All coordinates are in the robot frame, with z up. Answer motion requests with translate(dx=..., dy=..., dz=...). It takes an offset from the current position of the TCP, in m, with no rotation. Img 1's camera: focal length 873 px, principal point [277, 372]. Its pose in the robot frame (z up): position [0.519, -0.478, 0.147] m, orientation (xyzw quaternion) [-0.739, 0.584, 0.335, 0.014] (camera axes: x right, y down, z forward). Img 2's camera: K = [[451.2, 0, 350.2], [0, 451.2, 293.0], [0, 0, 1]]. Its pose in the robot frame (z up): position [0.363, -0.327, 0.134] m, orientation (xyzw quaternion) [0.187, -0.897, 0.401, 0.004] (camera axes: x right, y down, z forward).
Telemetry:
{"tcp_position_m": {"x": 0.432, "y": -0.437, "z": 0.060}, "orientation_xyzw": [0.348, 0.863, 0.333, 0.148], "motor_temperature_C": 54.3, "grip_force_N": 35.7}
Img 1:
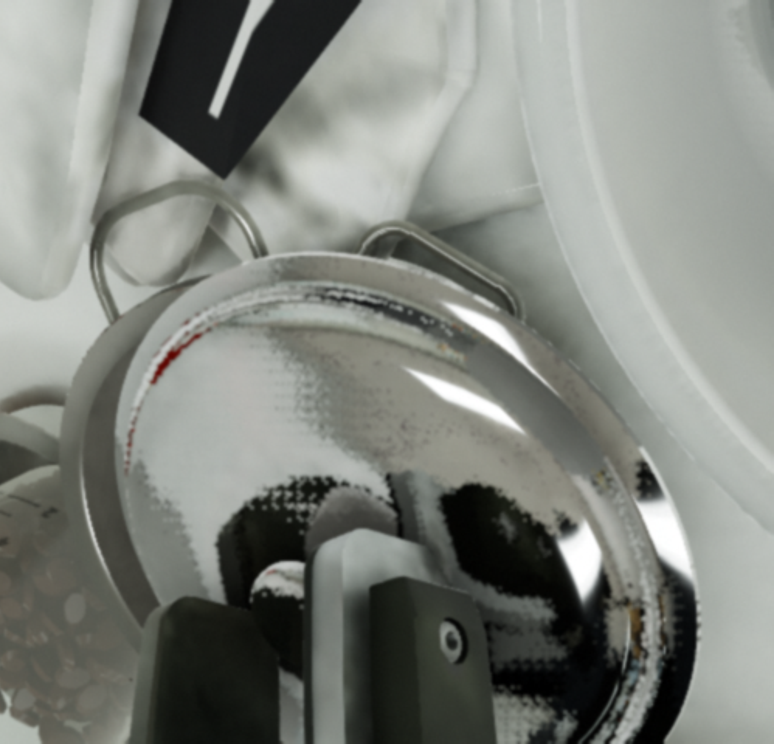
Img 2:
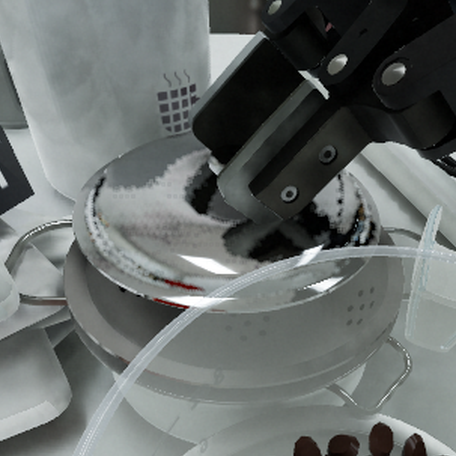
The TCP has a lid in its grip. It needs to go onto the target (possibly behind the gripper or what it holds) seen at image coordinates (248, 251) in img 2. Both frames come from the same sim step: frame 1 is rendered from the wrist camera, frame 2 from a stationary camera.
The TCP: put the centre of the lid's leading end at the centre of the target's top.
translate(dx=-0.012, dy=0.016, dz=-0.003)

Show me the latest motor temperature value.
54.3 C
